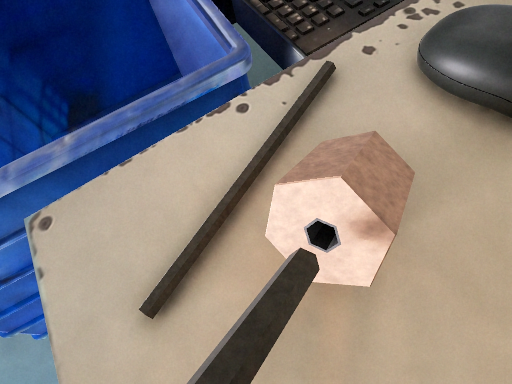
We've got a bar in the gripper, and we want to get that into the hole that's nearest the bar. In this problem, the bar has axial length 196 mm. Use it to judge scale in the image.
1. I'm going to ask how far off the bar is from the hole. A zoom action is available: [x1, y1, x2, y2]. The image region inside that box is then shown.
[230, 190, 390, 350]
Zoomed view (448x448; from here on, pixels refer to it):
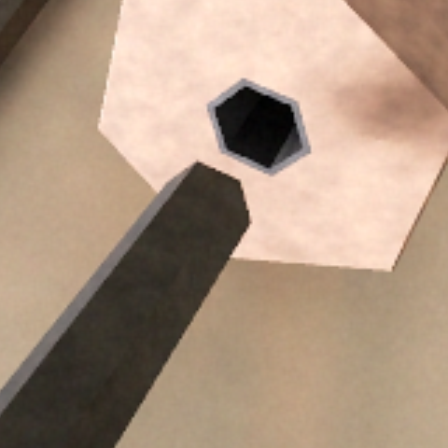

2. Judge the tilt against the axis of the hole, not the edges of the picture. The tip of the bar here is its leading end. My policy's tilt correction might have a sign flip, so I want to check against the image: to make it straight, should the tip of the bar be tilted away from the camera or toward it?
The tip should be tilted toward the camera.

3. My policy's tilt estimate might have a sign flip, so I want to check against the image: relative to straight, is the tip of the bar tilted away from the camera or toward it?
The tip is tilted away from the camera.

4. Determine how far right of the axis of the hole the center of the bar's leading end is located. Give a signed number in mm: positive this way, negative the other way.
-0.2
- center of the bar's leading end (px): (209, 201)
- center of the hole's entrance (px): (257, 128)
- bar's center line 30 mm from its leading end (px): (77, 388)
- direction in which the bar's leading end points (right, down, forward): [0.49, -0.35, 0.80]
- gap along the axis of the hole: 15.3 mm
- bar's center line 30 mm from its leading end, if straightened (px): (75, 410)
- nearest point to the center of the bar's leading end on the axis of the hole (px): (210, 201)
